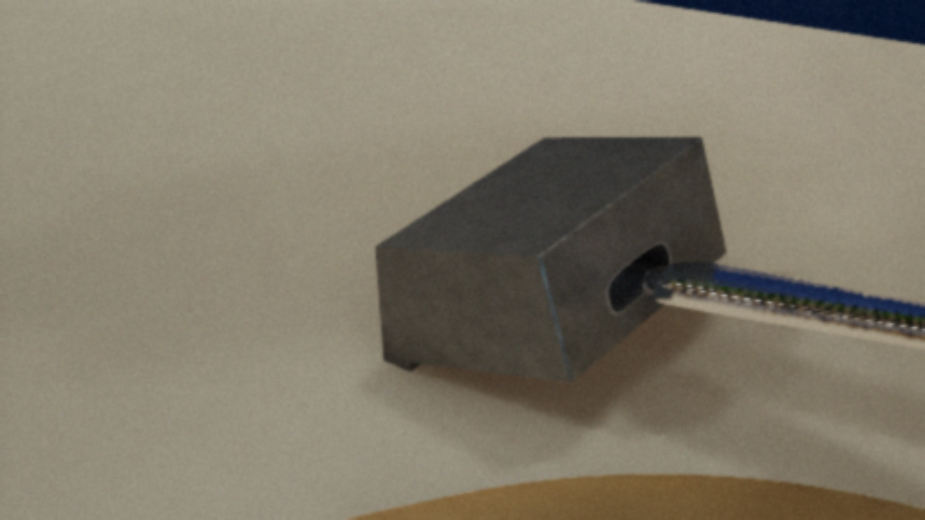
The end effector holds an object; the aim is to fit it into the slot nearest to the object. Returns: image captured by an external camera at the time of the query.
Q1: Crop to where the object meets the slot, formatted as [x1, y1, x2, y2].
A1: [485, 70, 925, 510]
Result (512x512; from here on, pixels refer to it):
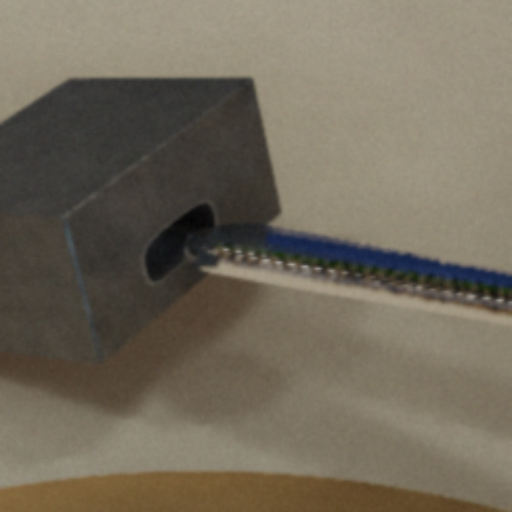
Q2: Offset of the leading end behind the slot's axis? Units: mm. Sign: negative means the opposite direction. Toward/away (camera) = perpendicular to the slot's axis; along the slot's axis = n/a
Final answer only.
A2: +4
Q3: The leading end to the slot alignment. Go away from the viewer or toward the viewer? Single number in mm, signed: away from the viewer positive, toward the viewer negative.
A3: -4
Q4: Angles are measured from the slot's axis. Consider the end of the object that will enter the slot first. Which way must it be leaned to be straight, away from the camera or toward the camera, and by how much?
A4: Away from the camera, 4°
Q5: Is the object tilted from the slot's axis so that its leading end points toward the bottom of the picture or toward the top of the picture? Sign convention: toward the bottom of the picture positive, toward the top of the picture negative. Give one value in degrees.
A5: -6
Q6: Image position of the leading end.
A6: (196, 239)
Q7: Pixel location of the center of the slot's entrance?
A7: (180, 240)
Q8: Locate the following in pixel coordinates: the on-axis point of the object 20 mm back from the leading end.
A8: (301, 259)
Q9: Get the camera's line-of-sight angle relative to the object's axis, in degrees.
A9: 60°
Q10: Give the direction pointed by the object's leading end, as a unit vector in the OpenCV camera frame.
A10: [-0.78, -0.16, 0.60]
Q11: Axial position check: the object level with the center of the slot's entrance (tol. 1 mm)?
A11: Yes
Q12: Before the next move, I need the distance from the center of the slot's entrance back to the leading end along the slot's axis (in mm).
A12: 0 mm
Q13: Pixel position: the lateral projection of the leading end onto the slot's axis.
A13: (182, 240)
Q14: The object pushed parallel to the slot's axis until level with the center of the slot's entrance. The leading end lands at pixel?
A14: (194, 239)
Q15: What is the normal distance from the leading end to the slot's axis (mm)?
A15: 4 mm
